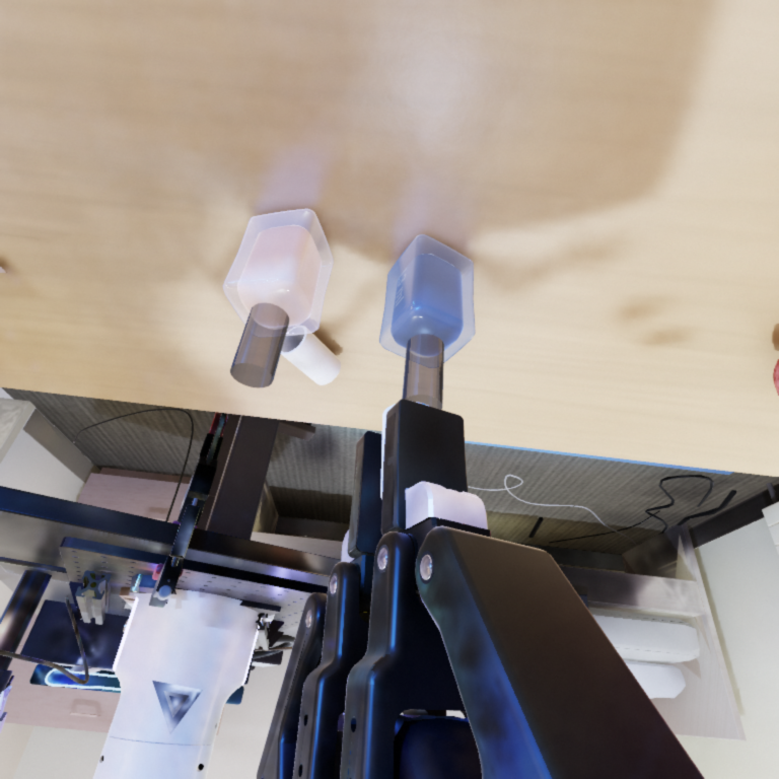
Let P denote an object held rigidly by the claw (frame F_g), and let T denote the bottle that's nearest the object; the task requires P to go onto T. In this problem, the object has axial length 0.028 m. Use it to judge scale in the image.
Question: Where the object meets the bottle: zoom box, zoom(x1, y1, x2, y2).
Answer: zoom(360, 360, 470, 470)
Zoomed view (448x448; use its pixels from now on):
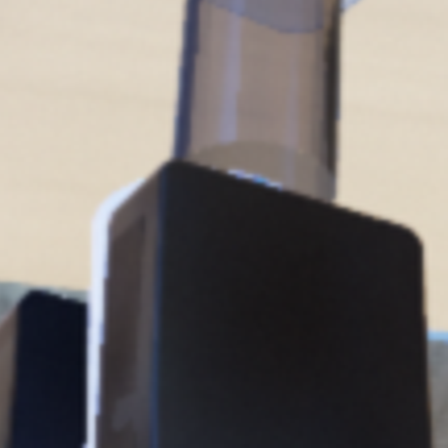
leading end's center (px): [203, 228]
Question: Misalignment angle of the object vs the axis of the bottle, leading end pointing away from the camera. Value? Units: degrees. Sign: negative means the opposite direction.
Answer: 0
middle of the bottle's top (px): [253, 187]
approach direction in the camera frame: [0.09, -0.82, 0.56]
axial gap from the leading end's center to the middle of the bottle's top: 3.8 mm
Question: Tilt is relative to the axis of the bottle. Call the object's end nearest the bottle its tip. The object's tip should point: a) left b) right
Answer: b
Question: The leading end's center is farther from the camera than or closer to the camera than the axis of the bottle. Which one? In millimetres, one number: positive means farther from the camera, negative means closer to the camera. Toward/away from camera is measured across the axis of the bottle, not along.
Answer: 0.4
